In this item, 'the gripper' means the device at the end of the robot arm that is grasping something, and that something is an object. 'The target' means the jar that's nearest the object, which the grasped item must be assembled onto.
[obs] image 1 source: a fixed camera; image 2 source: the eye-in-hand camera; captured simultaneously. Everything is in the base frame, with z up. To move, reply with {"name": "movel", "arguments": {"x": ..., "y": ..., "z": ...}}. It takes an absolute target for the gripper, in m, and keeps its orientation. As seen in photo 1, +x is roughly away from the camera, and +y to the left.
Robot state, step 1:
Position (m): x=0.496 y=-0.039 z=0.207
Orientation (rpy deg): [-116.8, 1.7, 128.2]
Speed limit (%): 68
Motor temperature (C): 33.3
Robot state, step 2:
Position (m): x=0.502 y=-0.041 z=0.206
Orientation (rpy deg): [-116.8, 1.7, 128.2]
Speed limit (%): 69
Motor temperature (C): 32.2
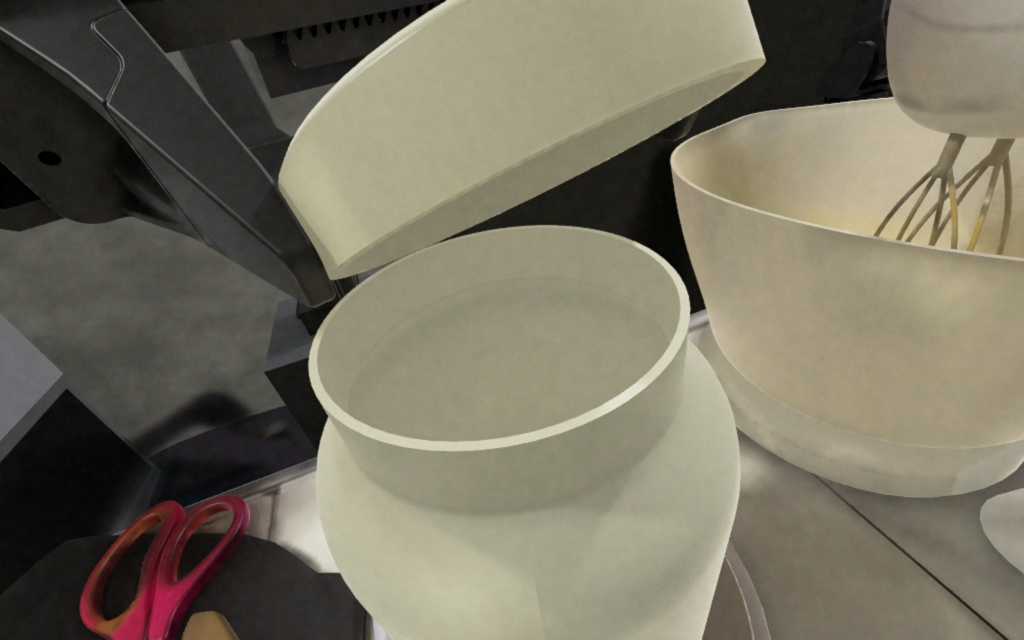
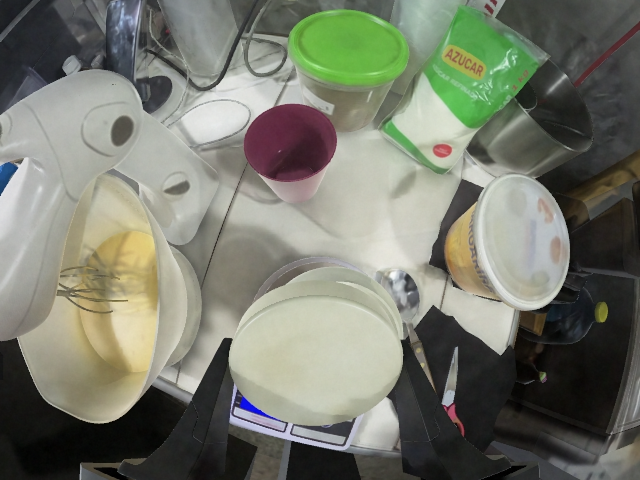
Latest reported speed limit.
69%
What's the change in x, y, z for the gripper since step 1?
x=0.006 y=-0.002 z=-0.001
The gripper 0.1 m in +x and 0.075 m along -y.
{"name": "movel", "arguments": {"x": 0.602, "y": -0.116, "z": 0.206}}
